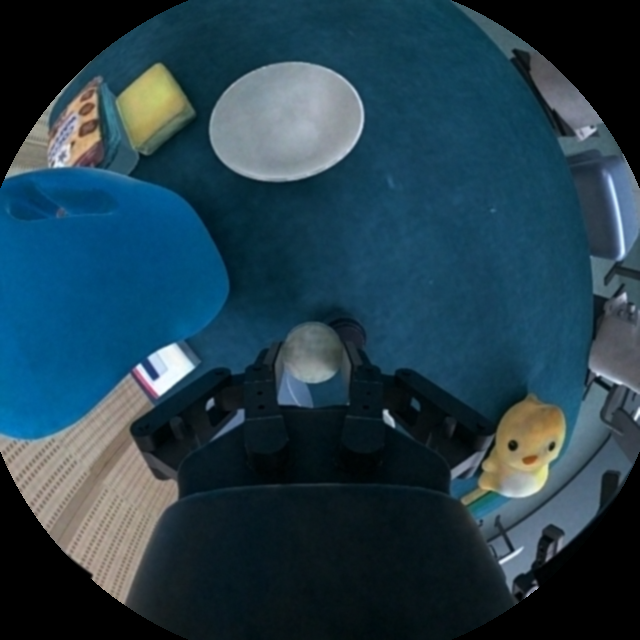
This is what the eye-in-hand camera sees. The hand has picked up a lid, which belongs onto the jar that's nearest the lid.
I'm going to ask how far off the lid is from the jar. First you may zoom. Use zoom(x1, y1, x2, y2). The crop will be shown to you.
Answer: zoom(210, 250, 390, 430)
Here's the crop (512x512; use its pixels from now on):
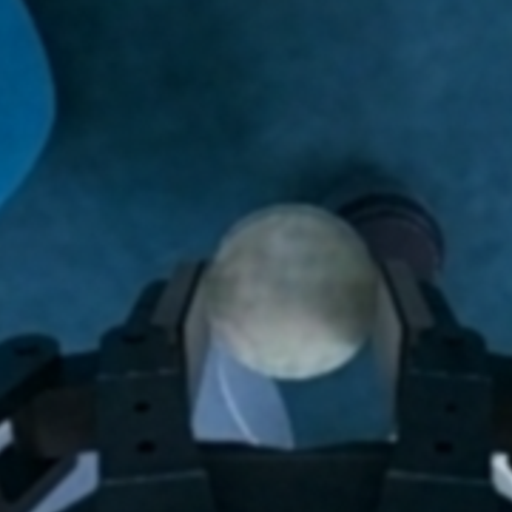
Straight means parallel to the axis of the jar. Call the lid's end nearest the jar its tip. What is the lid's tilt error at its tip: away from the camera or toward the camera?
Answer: The tip is off by 8° away from the camera.
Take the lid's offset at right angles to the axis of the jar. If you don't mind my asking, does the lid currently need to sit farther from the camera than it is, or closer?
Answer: farther
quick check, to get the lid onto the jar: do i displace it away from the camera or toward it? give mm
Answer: away from the camera, 13.5 mm
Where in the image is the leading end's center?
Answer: [292, 285]
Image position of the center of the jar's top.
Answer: [385, 270]
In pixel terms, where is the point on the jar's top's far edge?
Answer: [391, 322]
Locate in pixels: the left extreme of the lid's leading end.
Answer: [210, 297]
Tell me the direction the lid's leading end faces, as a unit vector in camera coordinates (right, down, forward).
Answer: [-0.03, -0.15, 0.99]
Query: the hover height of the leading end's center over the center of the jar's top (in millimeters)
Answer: 32.2
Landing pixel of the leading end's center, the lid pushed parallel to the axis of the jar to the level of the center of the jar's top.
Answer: [293, 239]
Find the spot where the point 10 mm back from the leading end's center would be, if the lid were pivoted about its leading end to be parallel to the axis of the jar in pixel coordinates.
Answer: [291, 304]
